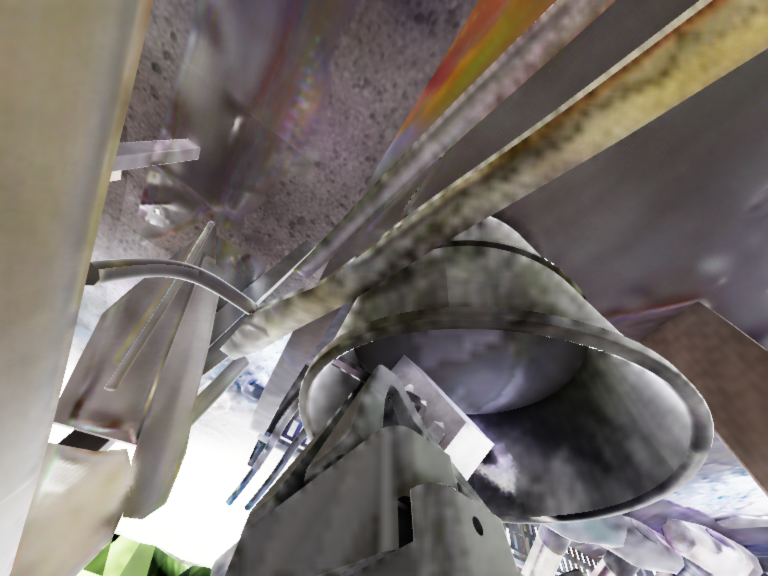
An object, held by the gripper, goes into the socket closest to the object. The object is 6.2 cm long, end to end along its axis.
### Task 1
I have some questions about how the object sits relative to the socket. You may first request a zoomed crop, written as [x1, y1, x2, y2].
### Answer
[360, 320, 480, 440]
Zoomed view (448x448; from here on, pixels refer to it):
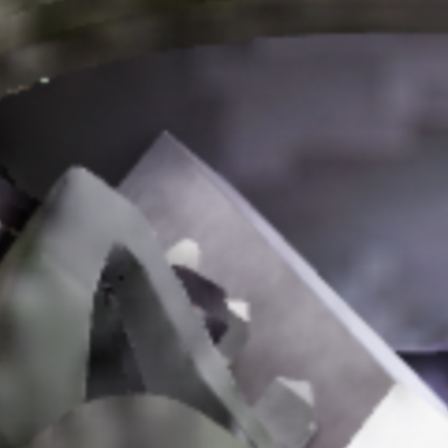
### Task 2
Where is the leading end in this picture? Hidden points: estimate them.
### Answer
(203, 322)
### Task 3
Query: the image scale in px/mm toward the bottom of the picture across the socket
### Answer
6.3
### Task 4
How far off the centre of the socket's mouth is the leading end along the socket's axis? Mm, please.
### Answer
9.5 mm
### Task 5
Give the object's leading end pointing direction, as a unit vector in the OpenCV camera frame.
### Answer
[0.74, 0.57, 0.35]
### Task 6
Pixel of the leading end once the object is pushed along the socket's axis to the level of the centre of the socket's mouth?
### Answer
(245, 354)
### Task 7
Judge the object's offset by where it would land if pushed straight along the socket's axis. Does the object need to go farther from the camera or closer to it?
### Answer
Farther from the camera, by 8.0 mm.
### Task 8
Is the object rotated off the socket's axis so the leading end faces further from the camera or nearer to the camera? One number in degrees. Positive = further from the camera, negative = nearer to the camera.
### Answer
5
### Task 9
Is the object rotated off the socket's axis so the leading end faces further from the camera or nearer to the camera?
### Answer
further
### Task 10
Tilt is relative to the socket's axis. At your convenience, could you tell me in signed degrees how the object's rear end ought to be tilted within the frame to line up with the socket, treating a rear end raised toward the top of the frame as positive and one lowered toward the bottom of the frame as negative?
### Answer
+6°
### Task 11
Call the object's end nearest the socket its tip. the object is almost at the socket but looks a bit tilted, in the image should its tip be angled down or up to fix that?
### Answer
its tip should be angled down.
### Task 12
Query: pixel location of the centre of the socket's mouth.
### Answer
(220, 336)
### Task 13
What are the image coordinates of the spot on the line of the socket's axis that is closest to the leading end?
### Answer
(180, 305)
